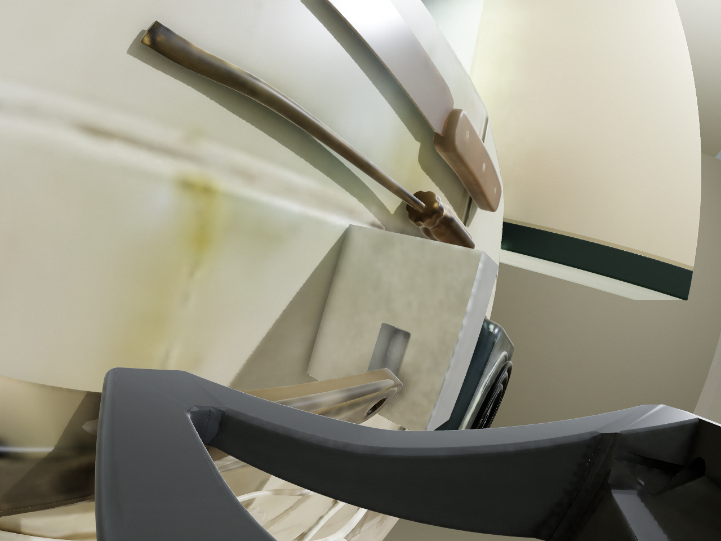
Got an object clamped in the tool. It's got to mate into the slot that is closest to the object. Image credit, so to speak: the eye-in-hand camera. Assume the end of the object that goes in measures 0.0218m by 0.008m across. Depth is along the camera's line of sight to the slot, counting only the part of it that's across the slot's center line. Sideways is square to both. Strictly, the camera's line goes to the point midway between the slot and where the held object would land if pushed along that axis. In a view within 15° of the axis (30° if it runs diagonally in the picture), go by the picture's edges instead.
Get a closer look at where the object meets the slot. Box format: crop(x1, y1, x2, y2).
crop(220, 250, 450, 480)
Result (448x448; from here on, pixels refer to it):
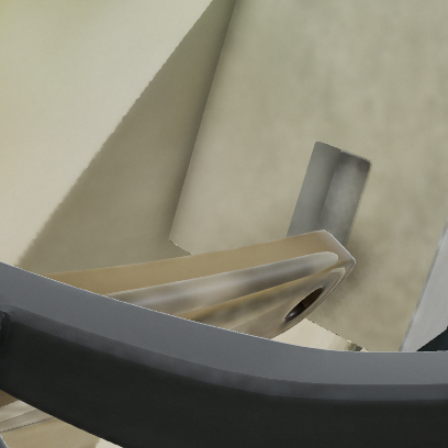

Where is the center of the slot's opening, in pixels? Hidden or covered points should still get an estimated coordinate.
(323, 213)

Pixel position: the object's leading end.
(319, 278)

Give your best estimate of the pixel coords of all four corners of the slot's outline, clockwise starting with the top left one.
(315, 139), (372, 161), (331, 287), (278, 260)

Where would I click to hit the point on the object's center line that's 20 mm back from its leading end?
(269, 292)

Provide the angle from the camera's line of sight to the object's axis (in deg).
25

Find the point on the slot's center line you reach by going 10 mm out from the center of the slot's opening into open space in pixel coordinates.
(297, 217)

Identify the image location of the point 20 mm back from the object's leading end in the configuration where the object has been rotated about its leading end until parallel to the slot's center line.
(259, 295)

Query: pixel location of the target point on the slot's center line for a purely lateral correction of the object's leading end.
(308, 215)

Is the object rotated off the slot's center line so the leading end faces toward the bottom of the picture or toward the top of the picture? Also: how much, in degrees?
1 degree down

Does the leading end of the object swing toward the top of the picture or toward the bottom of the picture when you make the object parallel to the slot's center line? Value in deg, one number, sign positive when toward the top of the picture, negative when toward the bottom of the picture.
1

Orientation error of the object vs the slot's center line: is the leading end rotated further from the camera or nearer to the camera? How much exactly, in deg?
6 degrees further

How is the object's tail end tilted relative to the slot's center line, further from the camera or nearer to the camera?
Nearer

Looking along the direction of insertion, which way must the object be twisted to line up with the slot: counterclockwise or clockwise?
counterclockwise

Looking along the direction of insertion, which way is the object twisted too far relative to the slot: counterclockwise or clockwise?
clockwise

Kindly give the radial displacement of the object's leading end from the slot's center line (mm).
13

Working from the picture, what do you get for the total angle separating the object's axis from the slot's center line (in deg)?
6
